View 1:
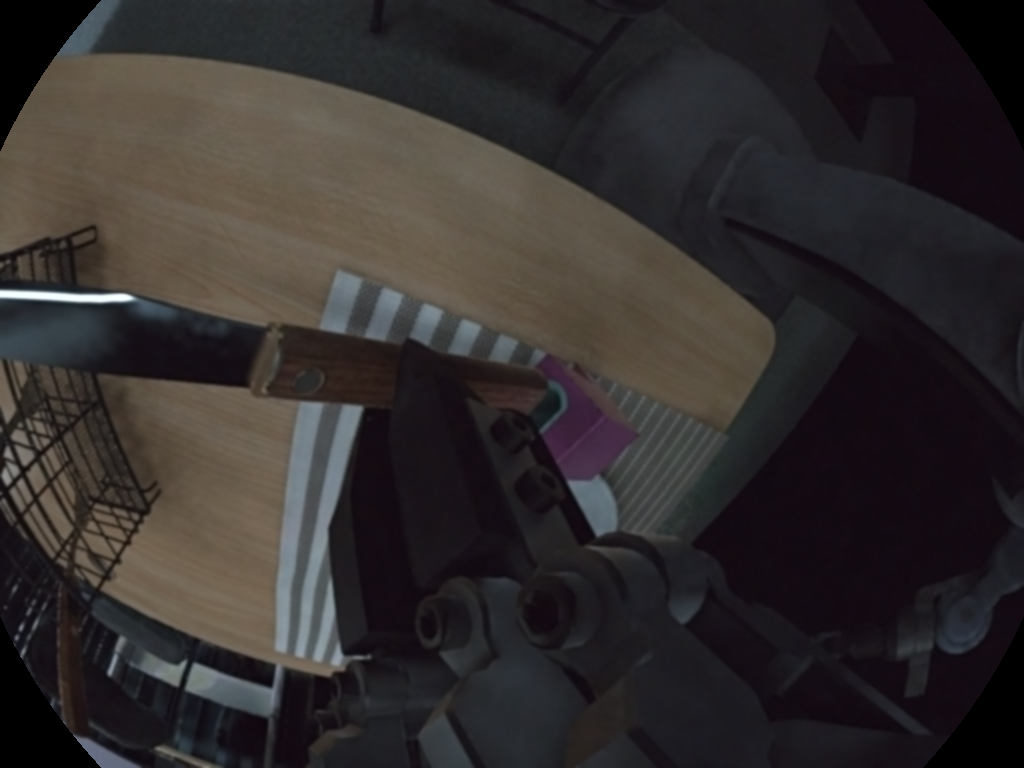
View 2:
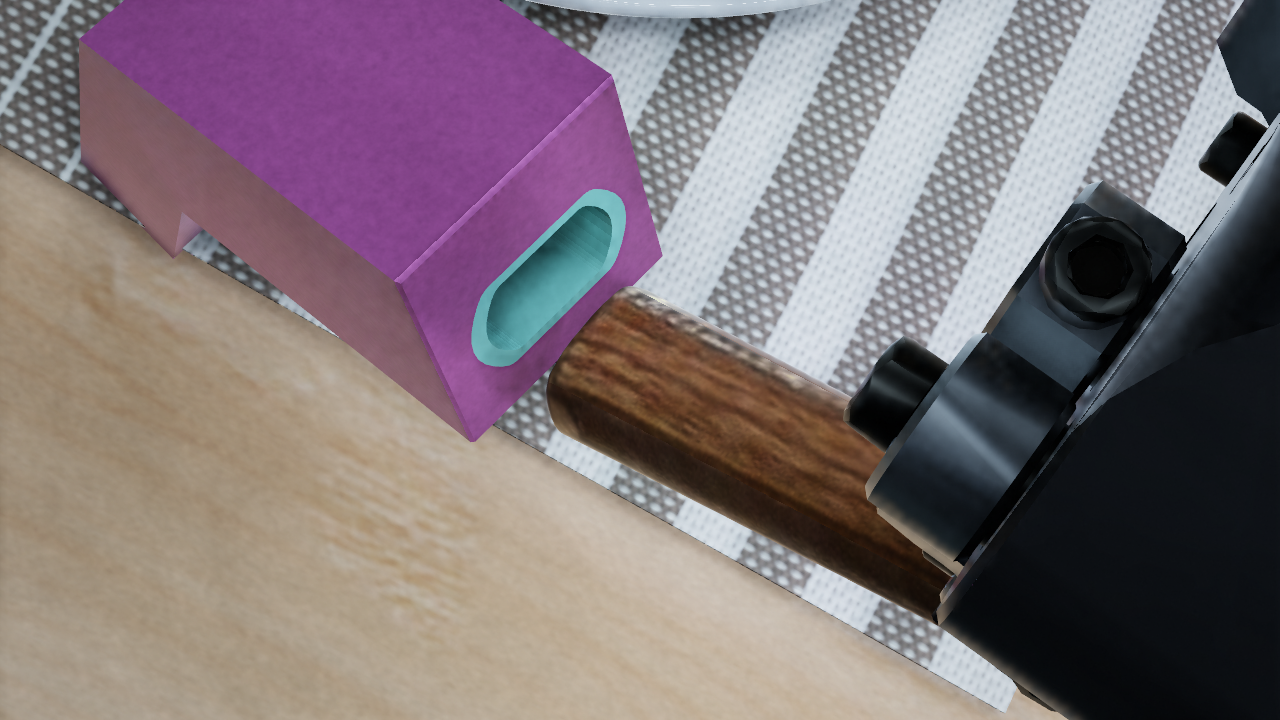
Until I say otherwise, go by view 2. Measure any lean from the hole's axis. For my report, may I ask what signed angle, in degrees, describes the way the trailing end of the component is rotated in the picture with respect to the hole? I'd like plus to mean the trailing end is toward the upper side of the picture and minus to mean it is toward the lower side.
+7.7°
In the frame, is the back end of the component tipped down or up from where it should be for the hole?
up
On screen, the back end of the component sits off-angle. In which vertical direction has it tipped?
Up
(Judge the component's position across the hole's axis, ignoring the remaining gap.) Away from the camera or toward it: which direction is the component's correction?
Toward the camera.
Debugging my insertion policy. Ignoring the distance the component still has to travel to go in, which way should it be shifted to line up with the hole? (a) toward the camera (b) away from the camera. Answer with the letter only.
a
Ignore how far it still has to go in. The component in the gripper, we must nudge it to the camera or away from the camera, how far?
To the camera, 1.7 mm.
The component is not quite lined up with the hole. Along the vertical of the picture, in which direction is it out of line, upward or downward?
Downward
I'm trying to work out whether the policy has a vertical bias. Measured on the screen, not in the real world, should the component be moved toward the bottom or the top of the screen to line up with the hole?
Top
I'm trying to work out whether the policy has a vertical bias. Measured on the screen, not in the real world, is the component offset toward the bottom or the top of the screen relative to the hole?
Bottom
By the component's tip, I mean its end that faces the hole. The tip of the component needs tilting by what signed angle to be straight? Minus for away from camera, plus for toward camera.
+4.9°
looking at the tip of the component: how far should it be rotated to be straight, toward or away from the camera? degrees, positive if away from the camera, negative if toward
-4.9°
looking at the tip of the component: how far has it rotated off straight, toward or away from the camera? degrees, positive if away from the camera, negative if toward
+4.9°
